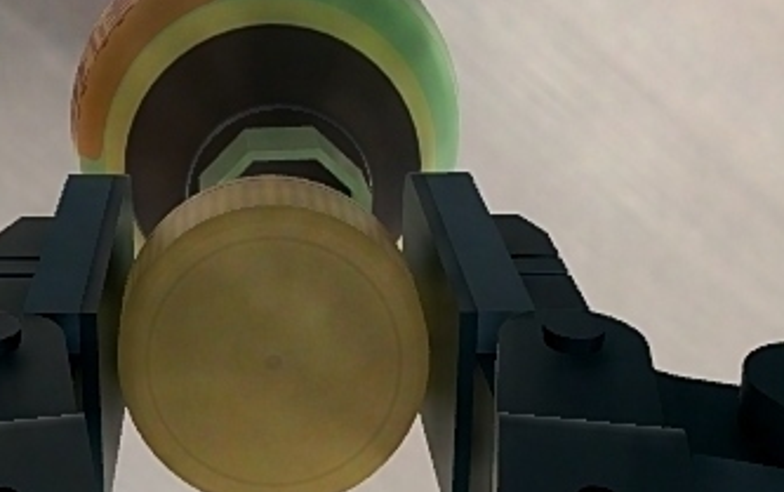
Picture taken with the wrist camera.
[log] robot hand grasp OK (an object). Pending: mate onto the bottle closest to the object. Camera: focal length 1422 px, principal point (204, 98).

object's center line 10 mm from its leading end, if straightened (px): (274, 356)
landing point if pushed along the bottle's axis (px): (250, 184)
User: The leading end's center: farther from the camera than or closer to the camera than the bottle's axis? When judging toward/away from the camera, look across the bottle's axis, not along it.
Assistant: closer
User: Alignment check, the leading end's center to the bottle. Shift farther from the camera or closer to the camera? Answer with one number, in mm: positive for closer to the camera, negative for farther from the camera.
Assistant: -8.0
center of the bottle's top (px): (286, 232)
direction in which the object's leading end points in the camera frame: [0.02, -0.10, 0.99]
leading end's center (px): (269, 319)
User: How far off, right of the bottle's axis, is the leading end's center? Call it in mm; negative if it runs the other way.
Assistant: -3.9
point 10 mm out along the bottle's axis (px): (291, 255)
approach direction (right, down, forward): [-0.01, -0.23, 0.97]
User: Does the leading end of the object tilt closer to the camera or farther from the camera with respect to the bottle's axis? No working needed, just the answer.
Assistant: farther
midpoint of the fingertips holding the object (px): (269, 276)
